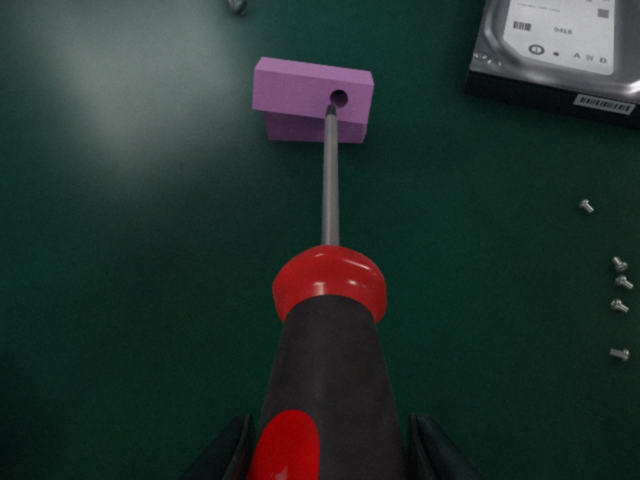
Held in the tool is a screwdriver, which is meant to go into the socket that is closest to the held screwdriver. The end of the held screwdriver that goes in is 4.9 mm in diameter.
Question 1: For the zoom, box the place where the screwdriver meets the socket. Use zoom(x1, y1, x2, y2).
zoom(270, 50, 370, 150)
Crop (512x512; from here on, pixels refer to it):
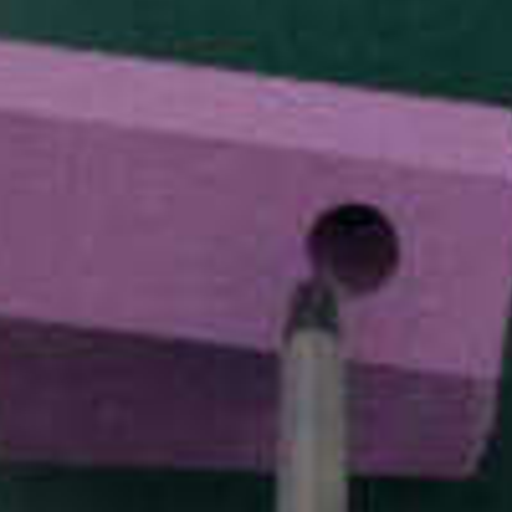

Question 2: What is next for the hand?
Tilt the screwdriver's tail end 7° up in the image, pivoting on its leading end. Move the screwdriver 3.5 mm right and 2.7 mm down in the image. Then push it straight in.
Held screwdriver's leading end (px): [312, 284]
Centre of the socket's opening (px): [352, 250]
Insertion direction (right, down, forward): [0.02, -0.51, 0.86]
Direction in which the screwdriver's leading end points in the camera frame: [0.03, -0.62, 0.79]

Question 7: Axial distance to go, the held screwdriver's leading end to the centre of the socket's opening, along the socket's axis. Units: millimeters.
Unclear from nearly end-on: roughly 1 to 26 mm. A look from the side would settle it.
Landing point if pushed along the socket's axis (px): [313, 219]
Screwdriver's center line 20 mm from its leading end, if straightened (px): [311, 359]
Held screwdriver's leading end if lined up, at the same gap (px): [354, 318]
